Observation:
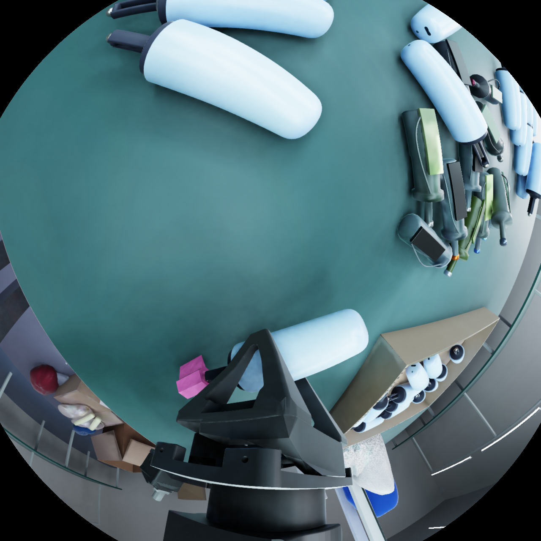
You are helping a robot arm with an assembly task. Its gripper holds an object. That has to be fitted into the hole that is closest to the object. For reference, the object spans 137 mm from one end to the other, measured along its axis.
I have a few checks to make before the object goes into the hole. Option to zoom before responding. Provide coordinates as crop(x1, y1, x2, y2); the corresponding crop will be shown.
crop(120, 320, 220, 420)
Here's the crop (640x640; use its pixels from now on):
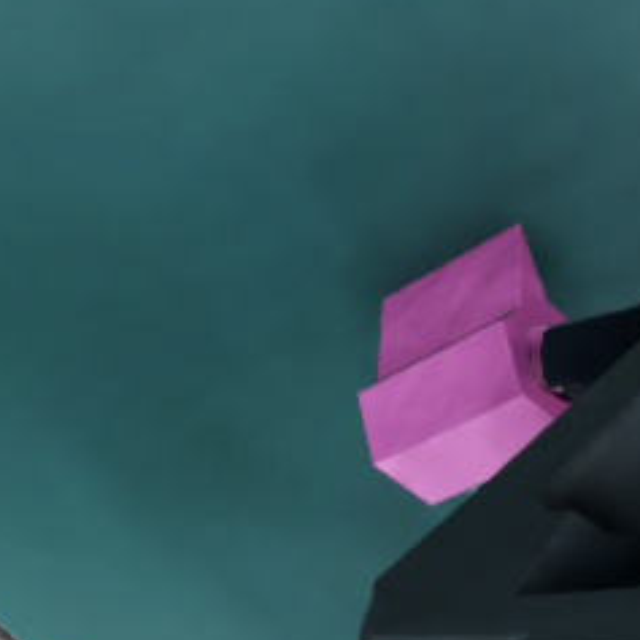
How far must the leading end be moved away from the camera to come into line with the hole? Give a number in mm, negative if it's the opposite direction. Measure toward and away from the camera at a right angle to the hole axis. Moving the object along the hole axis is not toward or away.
5.4
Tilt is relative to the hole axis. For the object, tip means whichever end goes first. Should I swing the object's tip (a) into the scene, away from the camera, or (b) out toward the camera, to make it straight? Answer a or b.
b
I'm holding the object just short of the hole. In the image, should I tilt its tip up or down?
Down
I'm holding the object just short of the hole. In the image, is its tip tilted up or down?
Up
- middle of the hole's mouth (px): (558, 364)
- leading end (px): (538, 370)
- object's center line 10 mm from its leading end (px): (592, 358)
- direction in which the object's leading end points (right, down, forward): [-0.87, 0.42, 0.26]
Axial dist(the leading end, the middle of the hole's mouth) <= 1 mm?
yes
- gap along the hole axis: 0.2 mm
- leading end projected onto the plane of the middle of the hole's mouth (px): (536, 371)
